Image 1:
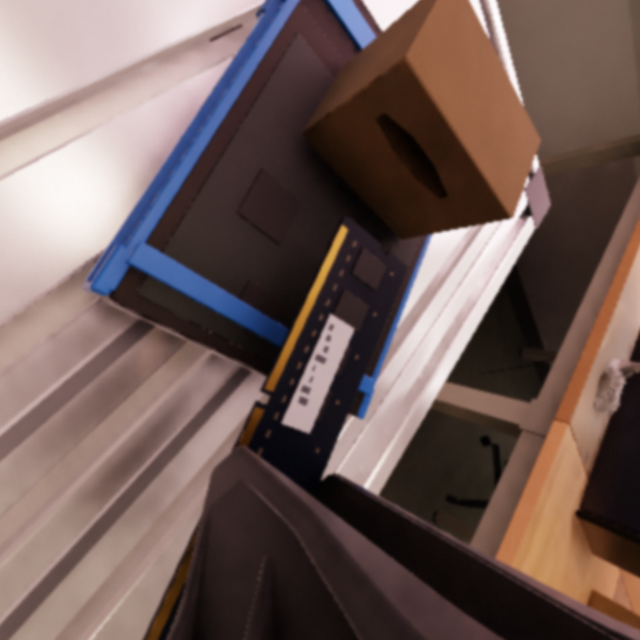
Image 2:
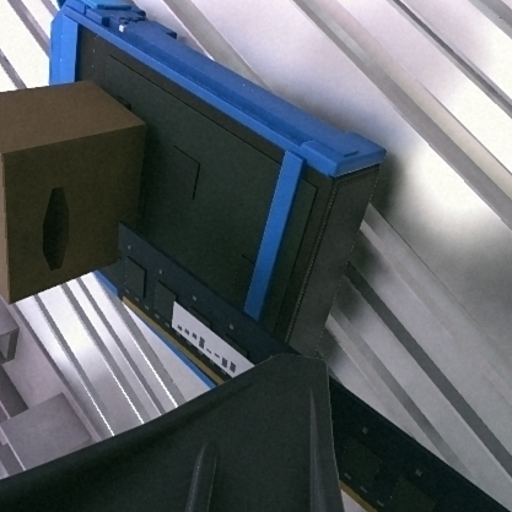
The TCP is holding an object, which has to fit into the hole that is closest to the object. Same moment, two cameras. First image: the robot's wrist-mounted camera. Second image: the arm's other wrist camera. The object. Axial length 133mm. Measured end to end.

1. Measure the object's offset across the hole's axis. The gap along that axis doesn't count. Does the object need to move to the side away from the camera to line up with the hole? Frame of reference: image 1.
No
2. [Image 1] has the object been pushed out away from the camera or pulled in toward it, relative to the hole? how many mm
pushed out away from the camera, 7.9 mm
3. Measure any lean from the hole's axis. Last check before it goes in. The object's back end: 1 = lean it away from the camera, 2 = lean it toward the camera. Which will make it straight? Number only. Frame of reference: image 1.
2
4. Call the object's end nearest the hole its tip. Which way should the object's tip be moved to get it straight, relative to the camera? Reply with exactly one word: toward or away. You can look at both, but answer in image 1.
away
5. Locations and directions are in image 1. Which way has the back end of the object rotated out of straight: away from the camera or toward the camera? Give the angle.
Away from the camera, 5°
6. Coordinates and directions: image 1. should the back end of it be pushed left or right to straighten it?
left
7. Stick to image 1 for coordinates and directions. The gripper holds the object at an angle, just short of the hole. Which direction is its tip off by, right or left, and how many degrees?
Left, 2 degrees
